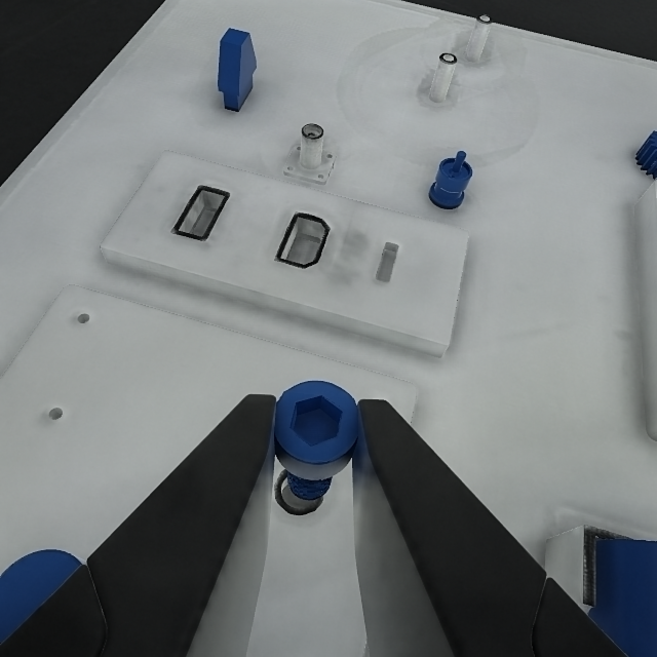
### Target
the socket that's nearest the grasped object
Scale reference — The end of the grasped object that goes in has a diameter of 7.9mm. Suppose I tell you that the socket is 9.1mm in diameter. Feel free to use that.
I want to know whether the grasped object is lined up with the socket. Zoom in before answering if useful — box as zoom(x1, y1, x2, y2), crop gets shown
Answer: zoom(220, 380, 450, 610)
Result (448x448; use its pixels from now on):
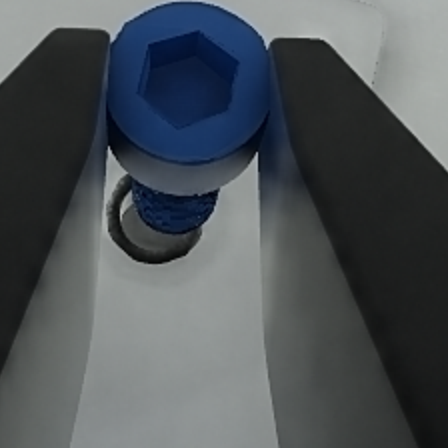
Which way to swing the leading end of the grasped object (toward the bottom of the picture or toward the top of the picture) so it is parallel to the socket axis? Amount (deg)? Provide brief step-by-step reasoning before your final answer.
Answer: Leading end at [174, 192]
20 mm back along its center line: [184, 116]
If it were straight, that would be at [189, 122]
The difference has a component of 5.8 px toward the top of the picture
At about 12.61 px/mm, that's 5.8 / 12.61 = 0.5 mm
Its tail end leans asin(0.5 / 20) = 1° that way, so its leading end points toward the bottom of the picture
Final answer: 1° up
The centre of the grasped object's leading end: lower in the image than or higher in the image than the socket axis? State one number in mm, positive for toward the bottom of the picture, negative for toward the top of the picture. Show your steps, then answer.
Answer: Leading end at [174, 192], socket at [155, 214]
Gap along the axis ≈ 40.4 mm
Pushed straight in, it lands at [156, 278]
Its miss has a component of 64.0 px toward the bottom of the picture
Scale that way ≈ 7.98 px/mm
Offset = 64.0 / 7.98 = 8.0 mm
Final answer: 8.0
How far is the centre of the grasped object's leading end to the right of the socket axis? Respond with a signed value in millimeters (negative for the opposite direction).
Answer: 0.5
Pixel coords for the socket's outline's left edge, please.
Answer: [119, 213]
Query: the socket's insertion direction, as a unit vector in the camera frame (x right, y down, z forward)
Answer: [-0.09, 0.52, 0.85]
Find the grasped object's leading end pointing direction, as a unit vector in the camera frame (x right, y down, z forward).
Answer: [-0.07, 0.54, 0.84]
